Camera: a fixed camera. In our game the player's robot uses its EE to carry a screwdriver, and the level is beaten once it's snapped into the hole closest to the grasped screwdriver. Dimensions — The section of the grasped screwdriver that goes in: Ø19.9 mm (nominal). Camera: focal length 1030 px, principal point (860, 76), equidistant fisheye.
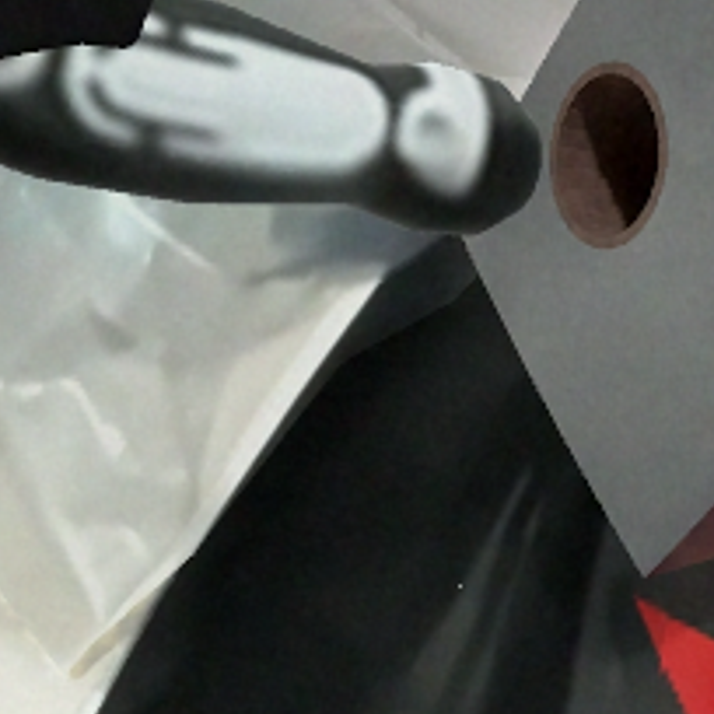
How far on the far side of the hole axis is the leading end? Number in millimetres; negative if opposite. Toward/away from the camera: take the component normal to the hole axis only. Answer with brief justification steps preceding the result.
Leading end at (507, 162), hole at (604, 154)
Gap along the axis ≈ 15.1 mm
Pushed straight in, it lands at (599, 169)
Its miss has a component of 4.5 px away from the camera
Scale that way ≈ 4.58 px/mm
Offset = 4.5 / 4.58 = 1.0 mm
Final answer: +1.0

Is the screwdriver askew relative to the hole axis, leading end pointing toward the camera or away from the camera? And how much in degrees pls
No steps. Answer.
away, 3 degrees

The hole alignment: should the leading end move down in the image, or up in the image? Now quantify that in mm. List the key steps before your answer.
Leading end at (507, 162), hole at (604, 154)
Gap along the axis ≈ 15.1 mm
Pushed straight in, it lands at (599, 169)
Its miss has a component of 14.8 px down in the image
Scale that way ≈ 7.37 px/mm
Offset = 14.8 / 7.37 = 2.0 mm
Final answer: up, 2.0 mm

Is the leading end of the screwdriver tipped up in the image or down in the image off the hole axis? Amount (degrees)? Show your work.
Leading end at (507, 162)
50 mm back along its center line: (130, 86)
If it were straight, that would be at (119, 126)
The difference has a component of 40.7 px up in the image
At about 10.05 px/mm, that's 40.7 / 10.05 = 4.0 mm
Its rear end leans asin(4.0 / 50) = 5° that way, so its leading end points down in the image
Final answer: down, 5 degrees

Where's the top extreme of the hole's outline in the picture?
(611, 72)

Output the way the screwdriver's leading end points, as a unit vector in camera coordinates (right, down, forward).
[0.55, 0.20, 0.81]

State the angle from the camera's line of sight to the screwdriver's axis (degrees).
53 degrees

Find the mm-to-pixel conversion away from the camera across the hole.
4.6
